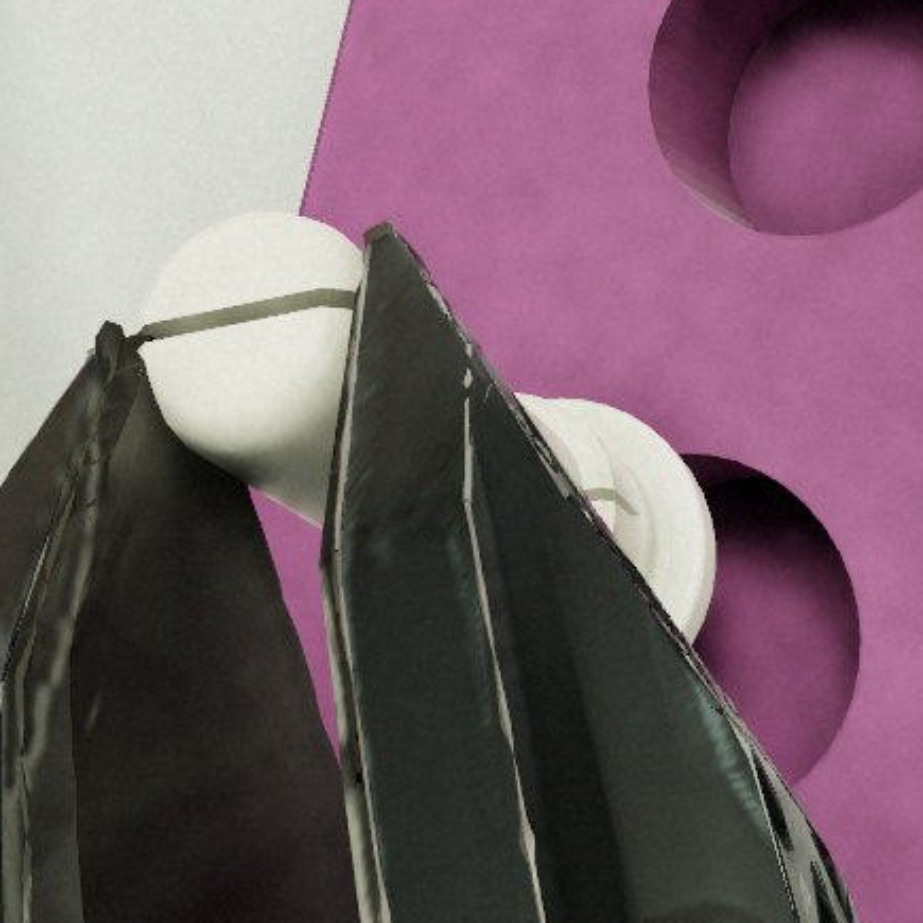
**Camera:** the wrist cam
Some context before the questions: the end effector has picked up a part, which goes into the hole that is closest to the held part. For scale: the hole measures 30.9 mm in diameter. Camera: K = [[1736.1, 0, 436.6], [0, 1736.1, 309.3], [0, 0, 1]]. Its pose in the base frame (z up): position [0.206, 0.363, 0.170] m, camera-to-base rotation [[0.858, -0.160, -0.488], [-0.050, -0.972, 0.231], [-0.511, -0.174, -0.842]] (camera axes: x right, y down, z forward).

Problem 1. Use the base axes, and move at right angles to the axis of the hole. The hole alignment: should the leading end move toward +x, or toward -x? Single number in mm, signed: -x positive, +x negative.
-8.2
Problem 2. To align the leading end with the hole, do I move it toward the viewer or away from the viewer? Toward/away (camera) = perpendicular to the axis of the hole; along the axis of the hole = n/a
toward
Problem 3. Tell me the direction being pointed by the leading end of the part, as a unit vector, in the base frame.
[-0.13, -0.19, -0.97]
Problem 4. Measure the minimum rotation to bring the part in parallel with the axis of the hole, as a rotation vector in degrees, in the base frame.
[11, -8, 0]
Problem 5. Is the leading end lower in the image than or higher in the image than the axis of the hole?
higher
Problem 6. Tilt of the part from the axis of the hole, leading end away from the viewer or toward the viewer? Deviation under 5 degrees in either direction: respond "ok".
away
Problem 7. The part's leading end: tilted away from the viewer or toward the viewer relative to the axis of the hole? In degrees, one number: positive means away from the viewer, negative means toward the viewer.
6
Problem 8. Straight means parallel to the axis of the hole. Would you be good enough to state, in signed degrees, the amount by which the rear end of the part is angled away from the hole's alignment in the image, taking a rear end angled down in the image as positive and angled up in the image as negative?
-12°
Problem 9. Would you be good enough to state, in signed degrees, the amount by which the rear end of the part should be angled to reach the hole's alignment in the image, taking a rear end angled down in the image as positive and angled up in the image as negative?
+12°
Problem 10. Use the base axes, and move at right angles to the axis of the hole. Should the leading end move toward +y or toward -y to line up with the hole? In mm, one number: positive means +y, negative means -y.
-6.0
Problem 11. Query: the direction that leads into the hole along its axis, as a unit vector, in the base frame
[0.00, 0.00, -1.00]
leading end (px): (564, 568)
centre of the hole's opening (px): (682, 634)
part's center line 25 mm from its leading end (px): (453, 483)
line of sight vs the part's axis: 24 degrees
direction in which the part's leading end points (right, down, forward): [0.39, 0.38, 0.84]
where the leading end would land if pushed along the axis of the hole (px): (591, 571)
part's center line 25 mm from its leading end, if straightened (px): (412, 552)
